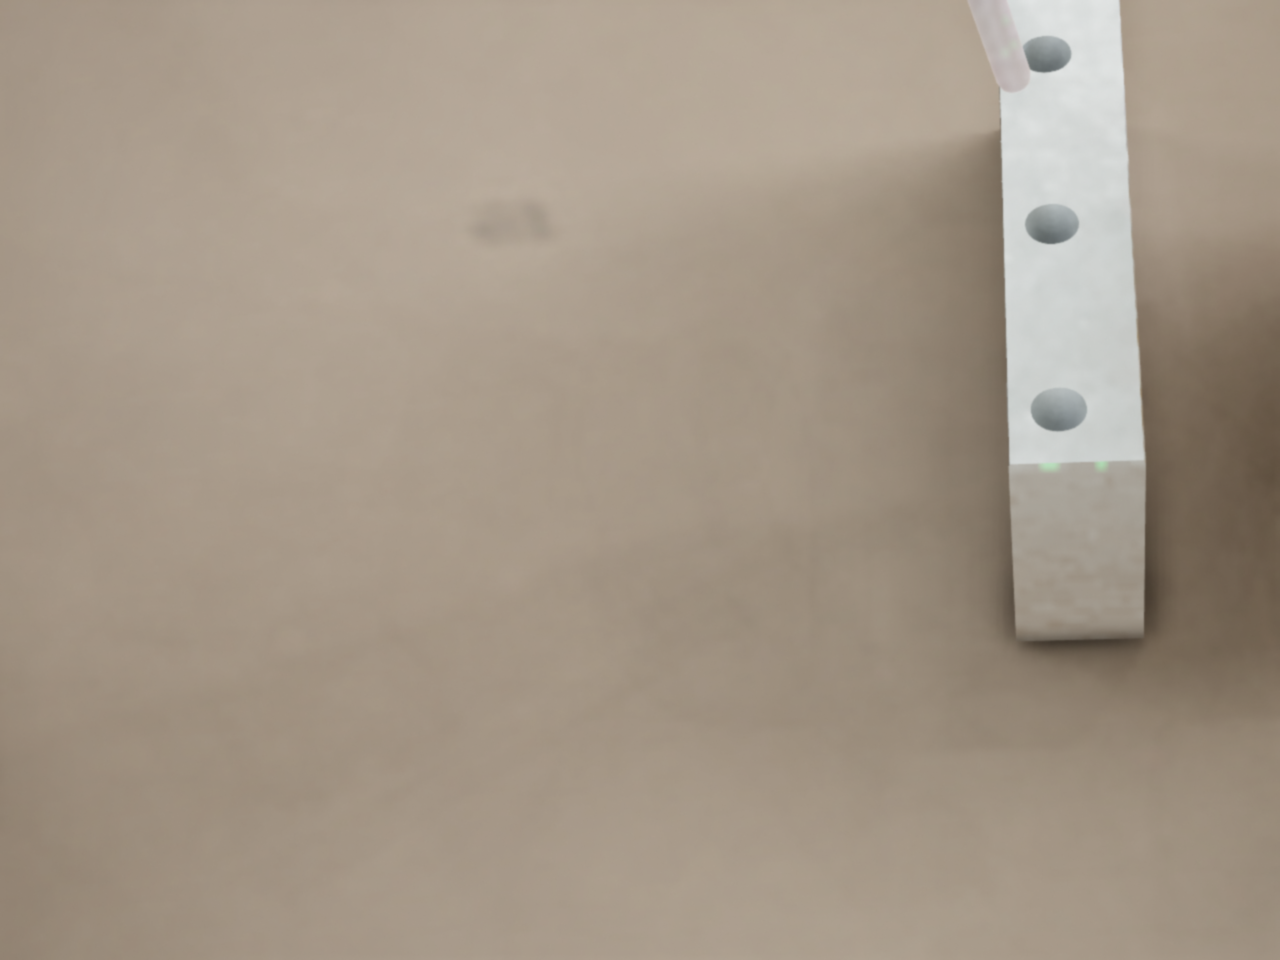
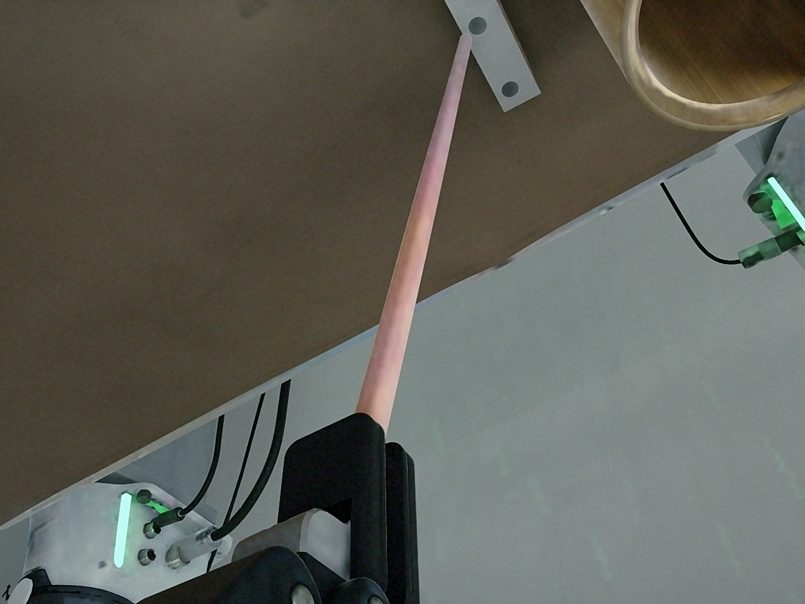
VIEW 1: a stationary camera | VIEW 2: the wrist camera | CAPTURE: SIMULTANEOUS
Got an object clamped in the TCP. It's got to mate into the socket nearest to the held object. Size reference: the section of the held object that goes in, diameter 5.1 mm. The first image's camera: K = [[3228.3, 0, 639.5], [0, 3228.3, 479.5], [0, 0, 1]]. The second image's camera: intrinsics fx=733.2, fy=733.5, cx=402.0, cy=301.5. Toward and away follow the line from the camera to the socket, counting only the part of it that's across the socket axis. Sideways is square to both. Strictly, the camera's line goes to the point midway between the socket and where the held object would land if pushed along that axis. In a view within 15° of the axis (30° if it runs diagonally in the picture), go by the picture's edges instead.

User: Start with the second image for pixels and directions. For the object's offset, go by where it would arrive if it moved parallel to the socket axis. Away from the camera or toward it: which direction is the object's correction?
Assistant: Away from the camera.
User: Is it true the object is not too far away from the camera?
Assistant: Yes
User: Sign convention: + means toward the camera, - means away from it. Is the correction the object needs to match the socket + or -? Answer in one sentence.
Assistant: The correction is -.
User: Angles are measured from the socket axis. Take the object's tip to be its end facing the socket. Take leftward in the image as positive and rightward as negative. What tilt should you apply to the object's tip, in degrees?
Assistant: 13.9°
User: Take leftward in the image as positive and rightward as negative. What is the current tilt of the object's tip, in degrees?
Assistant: -13.9°
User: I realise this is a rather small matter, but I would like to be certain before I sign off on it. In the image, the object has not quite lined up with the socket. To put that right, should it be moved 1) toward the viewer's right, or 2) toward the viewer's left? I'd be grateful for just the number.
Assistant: 1
